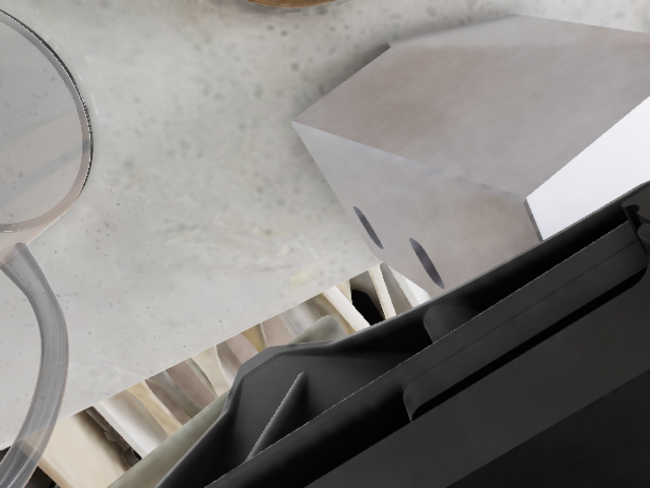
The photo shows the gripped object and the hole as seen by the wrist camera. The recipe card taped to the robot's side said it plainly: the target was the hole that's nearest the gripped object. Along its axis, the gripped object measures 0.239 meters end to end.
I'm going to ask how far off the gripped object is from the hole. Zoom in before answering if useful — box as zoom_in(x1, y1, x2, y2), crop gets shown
zoom_in(300, 230, 530, 460)
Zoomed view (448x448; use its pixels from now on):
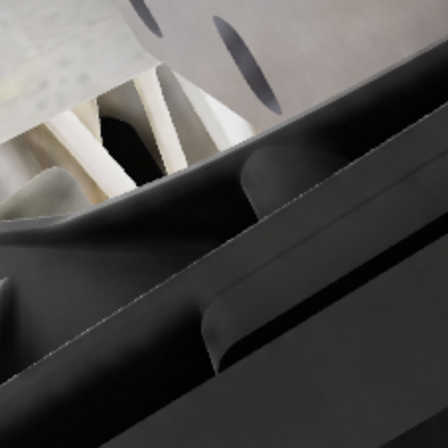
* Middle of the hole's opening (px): (247, 66)
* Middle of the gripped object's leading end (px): (88, 200)
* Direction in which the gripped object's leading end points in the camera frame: [0.80, -0.59, 0.15]
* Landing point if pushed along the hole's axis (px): (257, 61)
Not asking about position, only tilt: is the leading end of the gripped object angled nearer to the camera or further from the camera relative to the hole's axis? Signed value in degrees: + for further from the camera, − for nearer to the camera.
1
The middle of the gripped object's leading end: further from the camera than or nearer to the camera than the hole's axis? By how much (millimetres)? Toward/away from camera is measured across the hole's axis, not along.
Nearer, 6.9 mm
